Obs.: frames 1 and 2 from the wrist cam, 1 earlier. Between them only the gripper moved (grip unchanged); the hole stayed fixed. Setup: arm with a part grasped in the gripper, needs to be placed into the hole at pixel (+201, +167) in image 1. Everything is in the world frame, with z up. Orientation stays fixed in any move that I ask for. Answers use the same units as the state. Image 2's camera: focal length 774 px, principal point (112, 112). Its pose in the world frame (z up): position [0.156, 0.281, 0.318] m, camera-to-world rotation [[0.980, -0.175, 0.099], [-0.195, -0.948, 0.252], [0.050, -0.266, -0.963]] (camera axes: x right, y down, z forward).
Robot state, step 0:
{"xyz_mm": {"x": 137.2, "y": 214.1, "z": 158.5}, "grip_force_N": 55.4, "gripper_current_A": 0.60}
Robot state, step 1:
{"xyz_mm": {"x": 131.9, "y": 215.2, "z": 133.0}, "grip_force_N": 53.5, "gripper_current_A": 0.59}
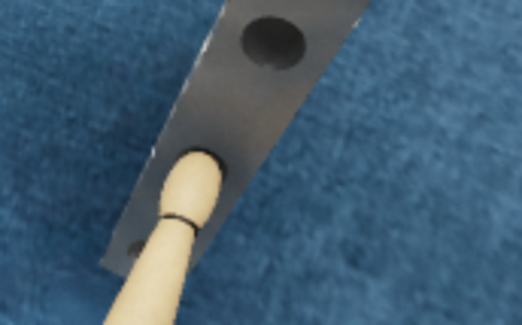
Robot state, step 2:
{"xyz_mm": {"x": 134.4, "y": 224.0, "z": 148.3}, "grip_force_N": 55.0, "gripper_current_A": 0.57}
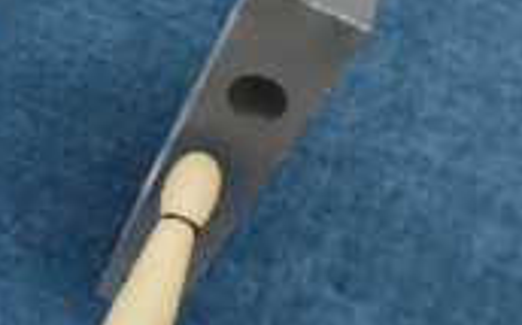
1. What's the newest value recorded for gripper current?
0.57 A
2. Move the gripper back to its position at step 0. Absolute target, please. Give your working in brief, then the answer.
Now at {"x": 134.4, "y": 224.0, "z": 148.3}
Move by {"x": 2.8, "y": -9.9, "z": 10.2}
x: 134.4 + 2.8 = 137.2
y: 224.0 - 9.9 = 214.1
z: 148.3 + 10.2 = 158.5
So: {"x": 137.2, "y": 214.1, "z": 158.5}
